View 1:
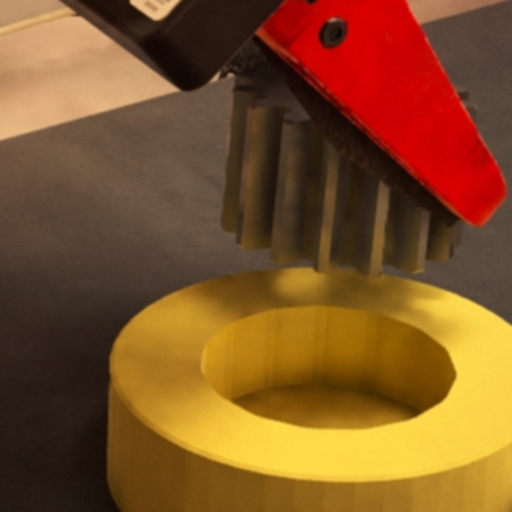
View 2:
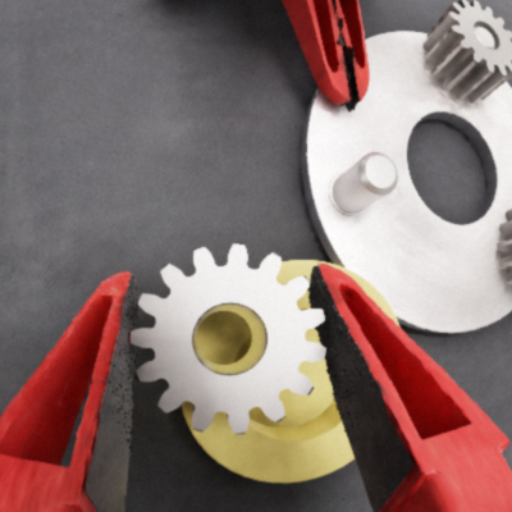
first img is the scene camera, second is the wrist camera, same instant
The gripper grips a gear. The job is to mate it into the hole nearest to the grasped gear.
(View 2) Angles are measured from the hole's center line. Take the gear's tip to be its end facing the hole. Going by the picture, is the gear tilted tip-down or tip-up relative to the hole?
tip-down
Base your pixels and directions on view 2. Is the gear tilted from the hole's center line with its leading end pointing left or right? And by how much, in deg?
4° right
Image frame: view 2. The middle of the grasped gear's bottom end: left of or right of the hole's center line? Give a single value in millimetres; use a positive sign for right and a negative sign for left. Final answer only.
-25
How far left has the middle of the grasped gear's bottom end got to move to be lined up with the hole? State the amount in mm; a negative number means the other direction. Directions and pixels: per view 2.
-25
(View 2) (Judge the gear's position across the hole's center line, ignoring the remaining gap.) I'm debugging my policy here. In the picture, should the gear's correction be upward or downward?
Downward
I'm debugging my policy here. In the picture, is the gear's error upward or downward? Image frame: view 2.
Upward
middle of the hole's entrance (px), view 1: [328, 365]
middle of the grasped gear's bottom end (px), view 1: [340, 231]
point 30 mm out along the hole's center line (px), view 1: [338, 205]
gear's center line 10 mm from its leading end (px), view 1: [345, 178]
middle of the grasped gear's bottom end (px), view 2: [223, 337]
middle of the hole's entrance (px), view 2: [301, 376]
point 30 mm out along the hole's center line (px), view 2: [338, 396]
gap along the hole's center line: 11 mm
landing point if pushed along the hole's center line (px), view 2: [219, 334]
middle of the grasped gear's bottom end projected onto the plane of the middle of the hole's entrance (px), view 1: [337, 287]
